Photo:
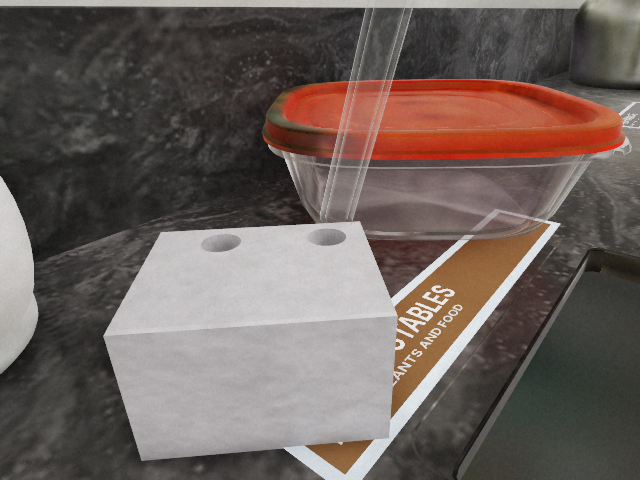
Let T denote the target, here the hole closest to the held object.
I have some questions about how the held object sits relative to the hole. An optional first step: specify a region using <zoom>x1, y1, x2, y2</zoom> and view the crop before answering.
<zoom>240, 90, 450, 300</zoom>
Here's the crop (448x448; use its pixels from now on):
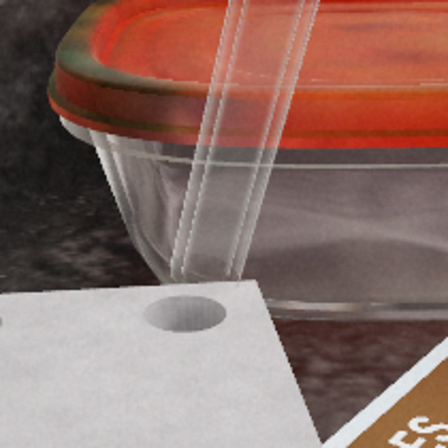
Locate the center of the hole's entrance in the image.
(184,313)
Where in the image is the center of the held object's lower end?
(204,274)
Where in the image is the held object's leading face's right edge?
(239,280)
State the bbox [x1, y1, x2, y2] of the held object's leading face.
[169, 253, 239, 296]
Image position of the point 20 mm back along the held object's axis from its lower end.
(236,147)
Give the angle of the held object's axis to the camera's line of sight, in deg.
55
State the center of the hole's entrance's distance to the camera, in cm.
12.6 cm
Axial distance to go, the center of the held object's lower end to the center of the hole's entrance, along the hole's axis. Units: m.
0.003 m
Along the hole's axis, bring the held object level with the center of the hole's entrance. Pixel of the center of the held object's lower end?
(204,293)
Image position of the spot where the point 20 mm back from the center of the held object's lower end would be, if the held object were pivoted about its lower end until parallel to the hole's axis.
(203,132)
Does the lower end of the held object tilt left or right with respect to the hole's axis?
left
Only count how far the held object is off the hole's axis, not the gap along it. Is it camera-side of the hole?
No.
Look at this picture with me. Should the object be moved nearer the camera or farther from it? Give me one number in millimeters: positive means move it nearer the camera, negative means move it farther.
+6 mm
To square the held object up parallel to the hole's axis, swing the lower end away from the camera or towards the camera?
towards
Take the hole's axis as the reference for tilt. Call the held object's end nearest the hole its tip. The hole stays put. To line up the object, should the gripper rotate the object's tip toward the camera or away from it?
Rotate the tip 12° toward the camera.
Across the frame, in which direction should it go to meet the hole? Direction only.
left
